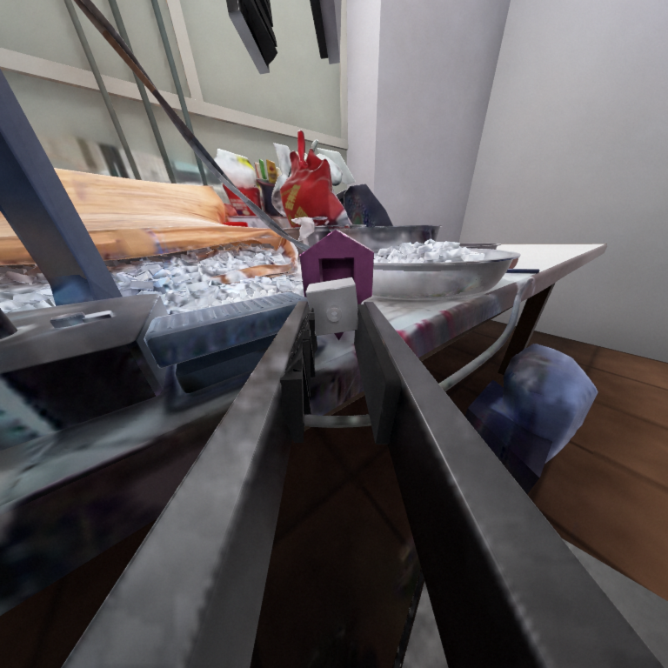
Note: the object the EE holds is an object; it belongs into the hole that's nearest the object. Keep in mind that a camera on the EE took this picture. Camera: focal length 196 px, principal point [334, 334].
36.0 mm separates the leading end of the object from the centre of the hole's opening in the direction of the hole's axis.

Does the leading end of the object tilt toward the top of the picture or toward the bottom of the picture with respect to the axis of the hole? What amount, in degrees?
1° up
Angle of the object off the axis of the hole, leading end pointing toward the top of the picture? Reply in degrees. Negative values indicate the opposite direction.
1
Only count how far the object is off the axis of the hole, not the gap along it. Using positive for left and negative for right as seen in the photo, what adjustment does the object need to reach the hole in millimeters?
+2 mm
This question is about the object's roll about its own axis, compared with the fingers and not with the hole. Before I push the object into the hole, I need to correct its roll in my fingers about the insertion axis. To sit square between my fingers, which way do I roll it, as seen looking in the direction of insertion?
Clockwise
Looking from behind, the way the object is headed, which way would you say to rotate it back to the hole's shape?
Clockwise.
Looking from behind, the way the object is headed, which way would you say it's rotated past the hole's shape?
Counterclockwise.
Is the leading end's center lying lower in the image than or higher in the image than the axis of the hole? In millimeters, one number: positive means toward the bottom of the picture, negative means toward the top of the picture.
4
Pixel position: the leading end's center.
[333, 301]
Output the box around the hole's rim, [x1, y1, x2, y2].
[318, 257, 353, 293]
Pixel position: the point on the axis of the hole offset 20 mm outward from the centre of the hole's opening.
[332, 283]
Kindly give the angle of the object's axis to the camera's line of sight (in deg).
18
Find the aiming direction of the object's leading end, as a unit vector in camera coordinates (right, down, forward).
[-0.02, -0.46, 0.89]
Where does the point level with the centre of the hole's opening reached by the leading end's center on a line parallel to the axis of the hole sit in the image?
[340, 283]
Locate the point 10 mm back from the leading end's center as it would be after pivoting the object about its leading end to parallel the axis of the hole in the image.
[330, 308]
